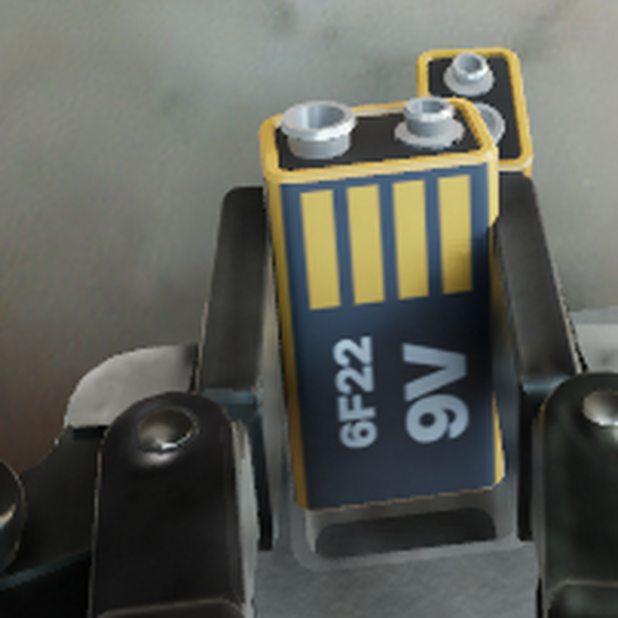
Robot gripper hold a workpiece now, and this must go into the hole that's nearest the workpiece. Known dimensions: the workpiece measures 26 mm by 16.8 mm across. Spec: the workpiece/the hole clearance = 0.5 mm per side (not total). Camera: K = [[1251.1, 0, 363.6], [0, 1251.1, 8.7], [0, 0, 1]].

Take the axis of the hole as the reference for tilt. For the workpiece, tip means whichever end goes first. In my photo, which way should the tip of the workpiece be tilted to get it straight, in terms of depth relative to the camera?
Away from the camera
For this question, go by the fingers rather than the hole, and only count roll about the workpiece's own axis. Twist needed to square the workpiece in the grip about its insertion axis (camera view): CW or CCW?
CW
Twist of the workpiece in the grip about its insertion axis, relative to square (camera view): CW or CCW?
CCW
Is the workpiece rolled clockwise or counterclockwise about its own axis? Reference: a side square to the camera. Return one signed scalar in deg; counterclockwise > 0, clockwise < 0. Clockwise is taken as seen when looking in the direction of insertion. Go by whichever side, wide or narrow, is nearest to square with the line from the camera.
6
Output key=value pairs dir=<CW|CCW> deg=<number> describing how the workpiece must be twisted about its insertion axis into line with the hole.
dir=CW deg=2
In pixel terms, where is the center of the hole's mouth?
[407, 481]
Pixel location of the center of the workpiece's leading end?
[392, 456]
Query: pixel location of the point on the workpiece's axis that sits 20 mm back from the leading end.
[385, 321]
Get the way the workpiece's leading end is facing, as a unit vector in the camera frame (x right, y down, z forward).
[0.05, 0.94, 0.34]
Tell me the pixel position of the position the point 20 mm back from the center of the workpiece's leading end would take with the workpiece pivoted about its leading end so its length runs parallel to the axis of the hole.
[389, 372]
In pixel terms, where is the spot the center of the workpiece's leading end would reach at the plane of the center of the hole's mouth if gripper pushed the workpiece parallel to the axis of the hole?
[393, 483]
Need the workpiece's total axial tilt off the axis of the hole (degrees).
23
